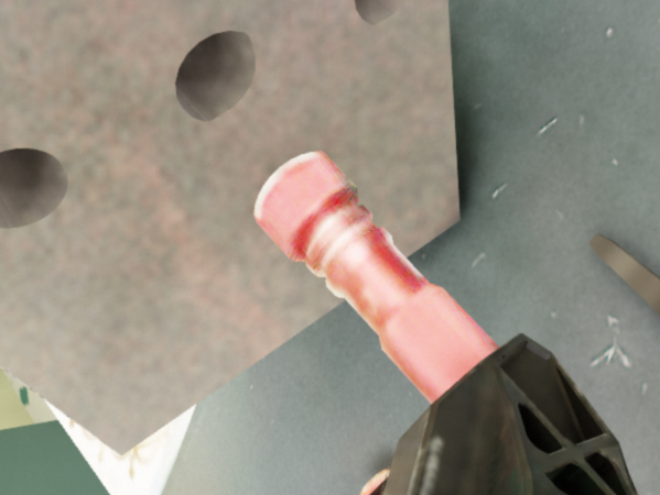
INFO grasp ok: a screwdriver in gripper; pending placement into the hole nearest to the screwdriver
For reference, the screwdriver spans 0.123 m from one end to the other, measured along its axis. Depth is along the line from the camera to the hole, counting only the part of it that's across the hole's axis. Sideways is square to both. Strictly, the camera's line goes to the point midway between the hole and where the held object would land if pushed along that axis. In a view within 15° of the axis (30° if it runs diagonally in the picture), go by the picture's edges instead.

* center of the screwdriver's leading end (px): (286, 185)
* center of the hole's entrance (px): (217, 76)
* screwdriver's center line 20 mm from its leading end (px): (367, 273)
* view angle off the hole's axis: 42°
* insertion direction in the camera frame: [-0.61, -0.65, 0.45]
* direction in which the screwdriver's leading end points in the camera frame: [-0.66, -0.70, 0.27]
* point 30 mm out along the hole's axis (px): (315, 181)
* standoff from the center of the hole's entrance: 23.4 mm
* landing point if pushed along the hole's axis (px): (214, 105)
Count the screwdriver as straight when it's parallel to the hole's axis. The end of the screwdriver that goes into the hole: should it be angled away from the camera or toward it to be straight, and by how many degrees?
Away from the camera, 11°
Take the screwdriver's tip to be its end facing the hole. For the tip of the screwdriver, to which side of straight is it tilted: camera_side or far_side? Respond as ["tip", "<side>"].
["tip", "camera_side"]
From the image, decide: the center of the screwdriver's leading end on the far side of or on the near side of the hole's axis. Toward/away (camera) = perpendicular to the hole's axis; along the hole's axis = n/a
far side
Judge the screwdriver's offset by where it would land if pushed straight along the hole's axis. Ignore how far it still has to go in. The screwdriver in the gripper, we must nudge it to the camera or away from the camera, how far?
To the camera, 4.2 mm.
